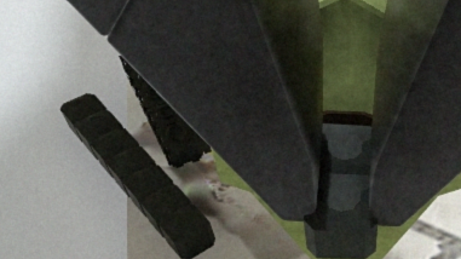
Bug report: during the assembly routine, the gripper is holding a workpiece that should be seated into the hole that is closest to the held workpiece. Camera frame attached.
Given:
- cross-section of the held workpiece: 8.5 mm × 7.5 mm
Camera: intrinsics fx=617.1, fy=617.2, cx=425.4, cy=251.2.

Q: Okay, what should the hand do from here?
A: Tilt the workpiece's back end 3.8° closer to the camera, pivoting on its leading end. Move the workpiece 7 mm farther from the camera. Then guide it straight in.
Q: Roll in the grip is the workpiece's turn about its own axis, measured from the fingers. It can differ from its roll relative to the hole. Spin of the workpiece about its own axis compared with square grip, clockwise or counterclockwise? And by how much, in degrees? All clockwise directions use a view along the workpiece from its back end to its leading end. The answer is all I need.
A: Counterclockwise, 1.6°
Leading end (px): (346, 139)
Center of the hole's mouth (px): (345, 135)
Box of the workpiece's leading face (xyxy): [312, 120, 379, 158]
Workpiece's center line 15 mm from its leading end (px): (341, 238)
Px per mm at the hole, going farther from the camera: 4.8
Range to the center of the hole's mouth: 9.3 cm
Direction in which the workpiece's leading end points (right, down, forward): [-0.02, -0.87, 0.50]
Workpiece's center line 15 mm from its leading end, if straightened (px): (345, 233)
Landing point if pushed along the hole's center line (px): (347, 96)
